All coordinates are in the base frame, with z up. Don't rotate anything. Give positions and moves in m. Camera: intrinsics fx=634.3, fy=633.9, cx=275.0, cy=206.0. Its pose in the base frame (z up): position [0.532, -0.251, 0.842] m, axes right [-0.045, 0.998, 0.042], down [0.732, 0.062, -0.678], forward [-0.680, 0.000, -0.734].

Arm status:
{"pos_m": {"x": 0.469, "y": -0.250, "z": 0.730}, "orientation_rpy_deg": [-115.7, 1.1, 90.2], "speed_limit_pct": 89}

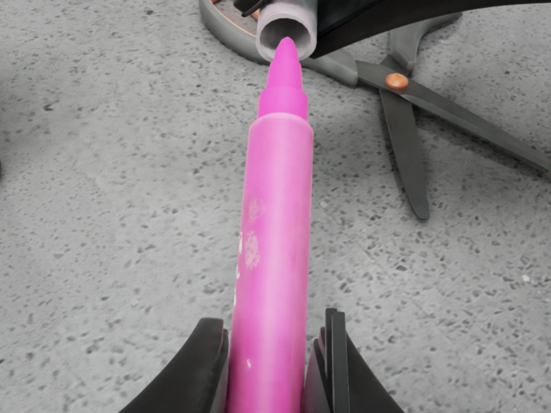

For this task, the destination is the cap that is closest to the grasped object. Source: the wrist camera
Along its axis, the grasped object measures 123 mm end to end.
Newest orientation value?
[-115.7, 1.1, 90.2]
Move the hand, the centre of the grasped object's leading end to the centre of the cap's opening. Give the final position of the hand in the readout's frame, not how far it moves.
{"x": 0.468, "y": -0.250, "z": 0.729}
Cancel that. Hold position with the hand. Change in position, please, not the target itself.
{"x": 0.000, "y": 0.000, "z": 0.000}
